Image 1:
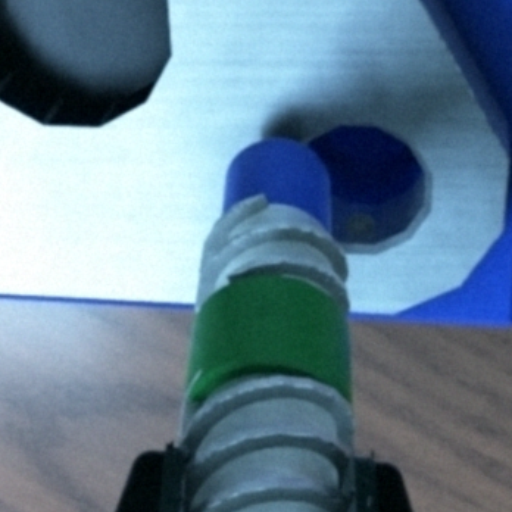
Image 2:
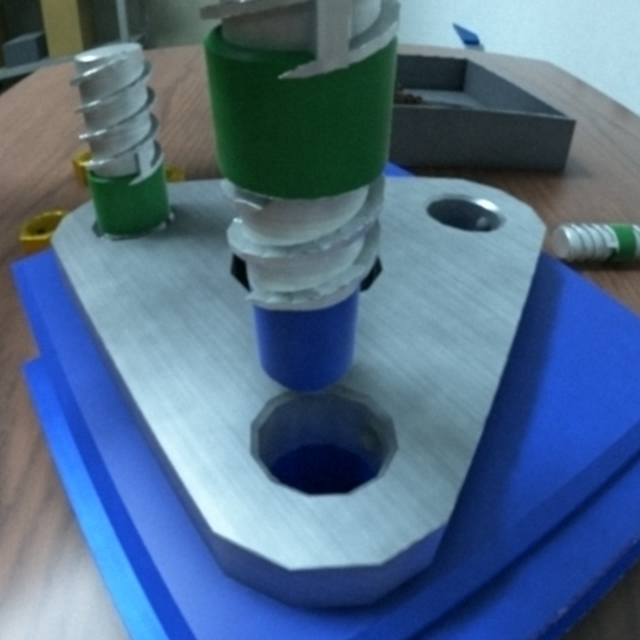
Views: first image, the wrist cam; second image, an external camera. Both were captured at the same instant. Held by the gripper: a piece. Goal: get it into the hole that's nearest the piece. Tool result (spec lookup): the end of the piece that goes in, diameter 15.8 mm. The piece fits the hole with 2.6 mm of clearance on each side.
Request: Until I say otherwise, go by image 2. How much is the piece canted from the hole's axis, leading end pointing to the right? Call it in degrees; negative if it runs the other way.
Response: 1
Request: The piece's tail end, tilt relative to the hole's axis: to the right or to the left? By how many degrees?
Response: 1° left
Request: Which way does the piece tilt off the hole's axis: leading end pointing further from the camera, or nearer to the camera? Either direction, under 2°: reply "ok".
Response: further
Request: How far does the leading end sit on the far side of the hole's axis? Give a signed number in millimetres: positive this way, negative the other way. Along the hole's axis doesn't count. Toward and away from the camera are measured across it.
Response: 12.3
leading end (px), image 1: (277, 173)
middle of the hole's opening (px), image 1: (357, 190)
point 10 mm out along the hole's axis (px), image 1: (351, 221)
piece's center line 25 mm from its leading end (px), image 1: (273, 271)
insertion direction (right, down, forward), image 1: [0.13, -0.51, 0.85]
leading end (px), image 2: (306, 362)
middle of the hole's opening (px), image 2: (323, 435)
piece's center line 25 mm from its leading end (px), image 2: (304, 245)
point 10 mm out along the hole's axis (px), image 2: (325, 391)
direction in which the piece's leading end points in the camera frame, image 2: [0.01, 0.56, 0.83]
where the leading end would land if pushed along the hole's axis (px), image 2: (306, 381)
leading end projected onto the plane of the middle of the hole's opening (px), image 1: (281, 161)
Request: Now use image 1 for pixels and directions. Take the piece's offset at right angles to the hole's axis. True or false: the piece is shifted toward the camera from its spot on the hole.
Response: True
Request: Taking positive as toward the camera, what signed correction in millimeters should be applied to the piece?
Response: -1.9 mm
